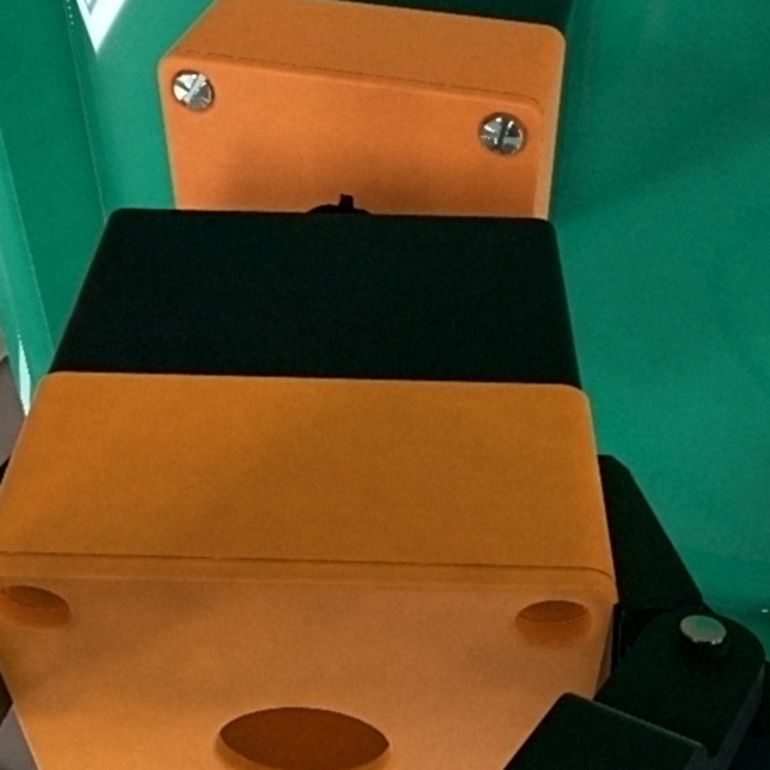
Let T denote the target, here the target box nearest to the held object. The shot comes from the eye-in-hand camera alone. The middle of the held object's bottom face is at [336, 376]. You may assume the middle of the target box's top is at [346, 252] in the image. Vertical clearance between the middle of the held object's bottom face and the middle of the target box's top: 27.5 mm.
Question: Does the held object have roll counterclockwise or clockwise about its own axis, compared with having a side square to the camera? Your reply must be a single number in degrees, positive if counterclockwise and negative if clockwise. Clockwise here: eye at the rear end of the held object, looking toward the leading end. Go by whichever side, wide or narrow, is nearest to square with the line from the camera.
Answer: 4.7
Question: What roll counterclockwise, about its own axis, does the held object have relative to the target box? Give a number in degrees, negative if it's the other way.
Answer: -0.9
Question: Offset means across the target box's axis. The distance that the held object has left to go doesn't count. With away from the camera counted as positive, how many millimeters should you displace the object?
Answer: -3.1 mm
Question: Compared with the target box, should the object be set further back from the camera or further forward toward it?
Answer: Further forward
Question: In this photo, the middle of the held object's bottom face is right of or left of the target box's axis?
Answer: Right
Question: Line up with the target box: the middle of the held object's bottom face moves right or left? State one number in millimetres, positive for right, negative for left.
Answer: -7.7
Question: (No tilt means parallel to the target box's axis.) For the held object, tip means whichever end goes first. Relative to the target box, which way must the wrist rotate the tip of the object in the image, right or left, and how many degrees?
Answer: Right, 13.4 degrees
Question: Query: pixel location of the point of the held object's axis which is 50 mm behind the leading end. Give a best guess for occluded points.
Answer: [312, 644]
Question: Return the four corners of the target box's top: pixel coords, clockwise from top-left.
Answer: [151, 52], [545, 104], [515, 426], [195, 365]
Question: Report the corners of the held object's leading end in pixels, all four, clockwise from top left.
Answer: [105, 203], [557, 214], [518, 513], [163, 503]
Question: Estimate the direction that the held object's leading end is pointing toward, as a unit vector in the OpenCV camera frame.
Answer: [0.02, -0.61, 0.79]
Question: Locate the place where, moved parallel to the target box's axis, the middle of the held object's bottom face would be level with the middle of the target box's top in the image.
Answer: [377, 279]
